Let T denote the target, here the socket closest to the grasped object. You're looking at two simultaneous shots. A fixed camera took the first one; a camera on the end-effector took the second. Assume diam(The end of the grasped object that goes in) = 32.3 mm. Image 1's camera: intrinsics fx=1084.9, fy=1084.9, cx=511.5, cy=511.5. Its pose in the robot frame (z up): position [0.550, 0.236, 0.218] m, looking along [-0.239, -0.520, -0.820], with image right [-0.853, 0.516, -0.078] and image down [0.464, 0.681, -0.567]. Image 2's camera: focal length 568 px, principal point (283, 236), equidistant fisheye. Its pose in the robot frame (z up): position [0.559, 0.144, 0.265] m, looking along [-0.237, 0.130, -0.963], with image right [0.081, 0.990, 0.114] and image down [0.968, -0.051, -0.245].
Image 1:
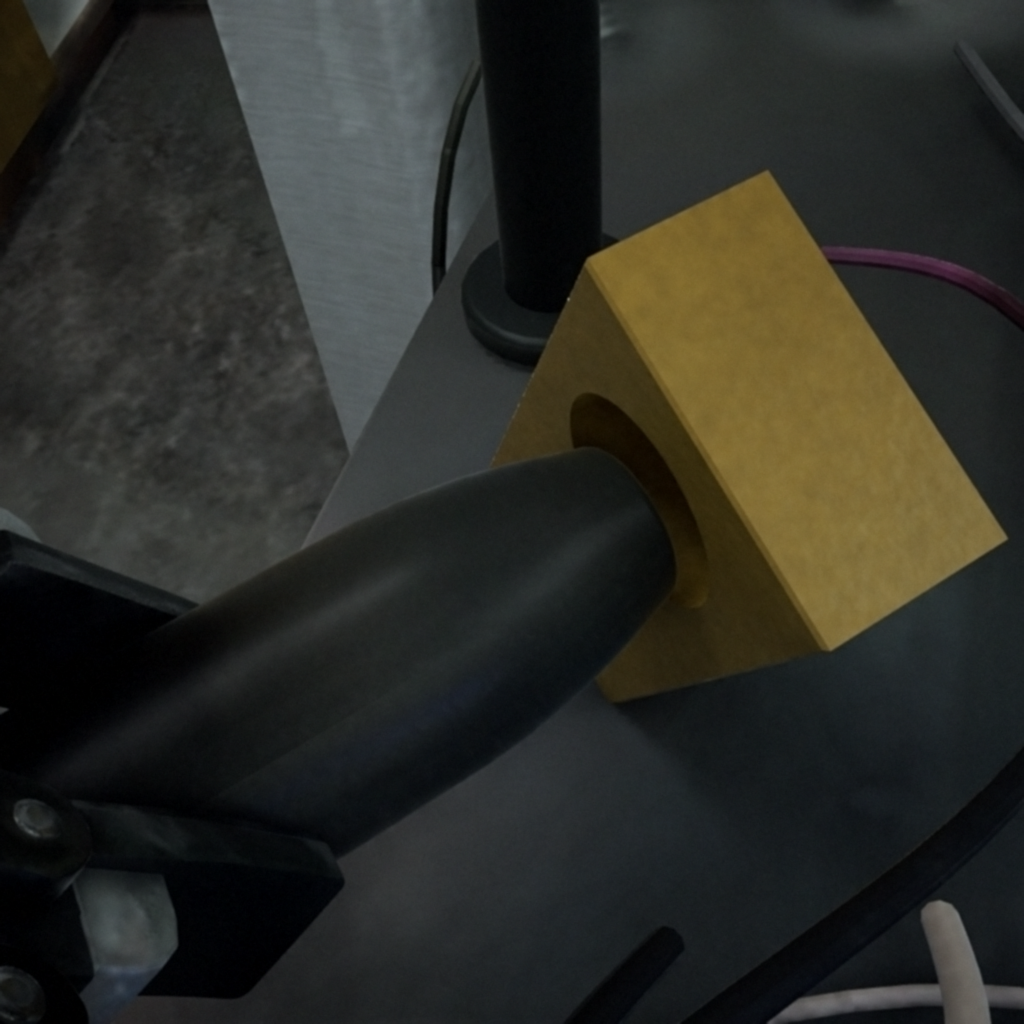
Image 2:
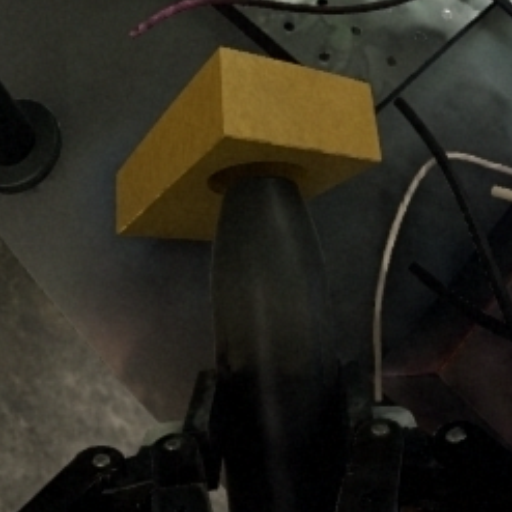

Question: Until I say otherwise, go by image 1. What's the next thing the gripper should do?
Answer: Move the grasped object 1.8 mm up in the image and 1.8 mm toward the camera. Then guide it straight in.
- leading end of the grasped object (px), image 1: (633, 517)
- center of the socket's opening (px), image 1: (635, 501)
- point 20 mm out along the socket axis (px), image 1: (519, 566)
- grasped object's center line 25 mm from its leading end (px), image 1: (490, 601)
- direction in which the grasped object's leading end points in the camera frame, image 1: [0.84, -0.48, 0.24]
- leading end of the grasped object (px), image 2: (260, 185)
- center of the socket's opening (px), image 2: (258, 180)
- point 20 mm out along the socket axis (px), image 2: (263, 238)
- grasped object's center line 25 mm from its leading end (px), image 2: (266, 258)
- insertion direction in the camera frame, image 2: [-0.08, -0.97, 0.24]
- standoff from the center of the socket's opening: 0.9 mm
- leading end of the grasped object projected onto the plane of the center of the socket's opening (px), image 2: (260, 183)
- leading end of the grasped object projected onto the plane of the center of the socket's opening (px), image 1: (637, 514)
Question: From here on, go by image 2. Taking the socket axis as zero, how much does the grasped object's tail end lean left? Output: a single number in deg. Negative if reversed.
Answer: -1
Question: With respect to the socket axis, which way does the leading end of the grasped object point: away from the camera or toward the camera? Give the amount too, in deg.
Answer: toward, 1°
